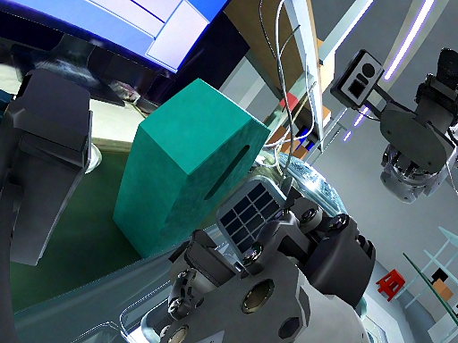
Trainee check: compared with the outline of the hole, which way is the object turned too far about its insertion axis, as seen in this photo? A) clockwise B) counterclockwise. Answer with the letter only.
A

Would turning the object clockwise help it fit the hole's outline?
No.

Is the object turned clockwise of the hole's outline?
Yes.

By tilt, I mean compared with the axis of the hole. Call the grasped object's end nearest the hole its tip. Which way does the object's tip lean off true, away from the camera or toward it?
Away

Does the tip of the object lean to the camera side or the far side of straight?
It leans to the far side, by 11.7°.

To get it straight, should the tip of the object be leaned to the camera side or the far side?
Lean it 11.7° to the camera side.

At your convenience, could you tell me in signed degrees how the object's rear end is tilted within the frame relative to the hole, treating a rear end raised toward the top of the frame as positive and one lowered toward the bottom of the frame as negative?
-10.2°

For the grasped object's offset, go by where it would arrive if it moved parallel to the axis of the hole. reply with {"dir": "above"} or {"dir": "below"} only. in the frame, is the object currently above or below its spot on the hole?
{"dir": "below"}

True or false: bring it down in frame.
False

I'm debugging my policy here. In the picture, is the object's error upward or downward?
Downward
